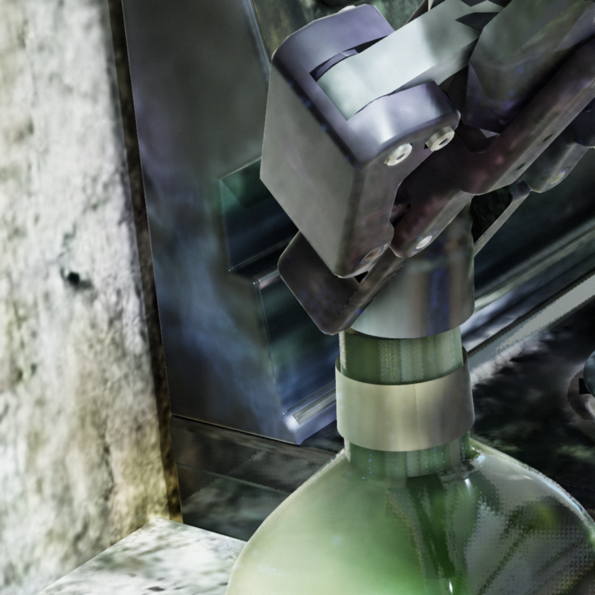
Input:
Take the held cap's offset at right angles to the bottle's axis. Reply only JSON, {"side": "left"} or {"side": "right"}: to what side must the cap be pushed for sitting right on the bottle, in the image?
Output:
{"side": "left"}
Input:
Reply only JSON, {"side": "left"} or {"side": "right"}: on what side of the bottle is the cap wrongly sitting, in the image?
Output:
{"side": "right"}
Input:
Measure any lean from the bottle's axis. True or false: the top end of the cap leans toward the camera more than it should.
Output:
True
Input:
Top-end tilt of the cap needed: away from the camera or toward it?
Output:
The top end needs tilting 5° away from the camera.
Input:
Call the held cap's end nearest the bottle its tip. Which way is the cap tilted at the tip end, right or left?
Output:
Left
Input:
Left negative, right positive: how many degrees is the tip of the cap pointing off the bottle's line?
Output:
-2°
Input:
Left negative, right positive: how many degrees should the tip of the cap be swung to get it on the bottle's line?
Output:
2°
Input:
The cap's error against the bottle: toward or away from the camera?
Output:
Toward
